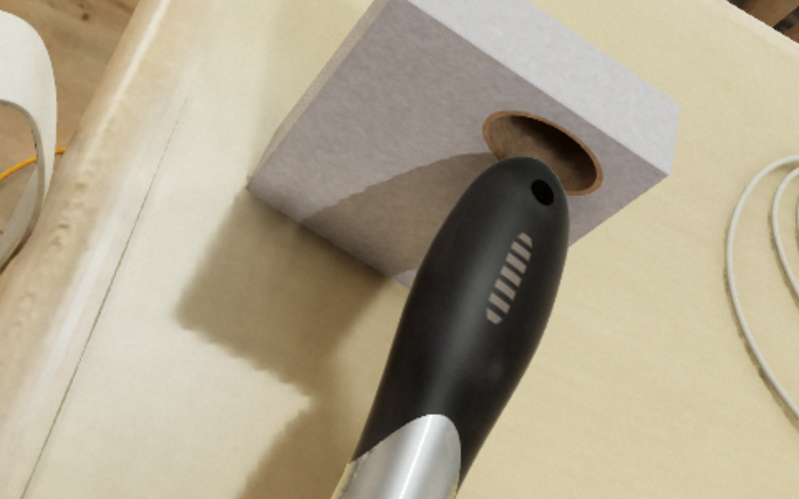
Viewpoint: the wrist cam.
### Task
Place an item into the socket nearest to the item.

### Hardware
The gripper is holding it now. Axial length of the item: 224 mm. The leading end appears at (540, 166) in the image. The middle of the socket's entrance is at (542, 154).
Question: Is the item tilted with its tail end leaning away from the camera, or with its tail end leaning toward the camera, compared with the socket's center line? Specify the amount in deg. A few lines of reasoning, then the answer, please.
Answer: If it were straight, the item would be seen about 45° from end-on
It's seen about 44° from end-on
Its tail end leans 45 - 44 = 1° toward the camera, so its leading end points away from the camera
So: toward, 1°
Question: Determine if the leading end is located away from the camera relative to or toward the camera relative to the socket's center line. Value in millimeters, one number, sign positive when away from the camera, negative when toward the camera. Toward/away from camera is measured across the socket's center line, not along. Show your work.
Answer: Leading end at (540, 166), socket at (542, 154)
Gap along the axis ≈ 3.7 mm
Pushed straight in, it lands at (543, 155)
Its miss has a component of 1.5 px away from the camera
Scale that way ≈ 3.0 px/mm
Offset = 1.5 / 3.0 = 0.5 mm
So: 0.5
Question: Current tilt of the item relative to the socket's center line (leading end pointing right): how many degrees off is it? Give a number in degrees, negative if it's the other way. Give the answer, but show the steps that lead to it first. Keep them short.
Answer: Leading end at (540, 166)
50 mm back along its center line: (472, 326)
If it were straight, that would be at (496, 336)
The difference has a component of 25.1 px left
At about 5.0 px/mm, that's 25.1 / 5.0 = 5.0 mm
Its tail end leans asin(5.0 / 50) = 6° that way, so its leading end points right
So: 6
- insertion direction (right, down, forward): [0.29, -0.69, 0.66]
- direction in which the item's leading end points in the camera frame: [0.39, -0.65, 0.65]
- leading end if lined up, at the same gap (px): (539, 165)
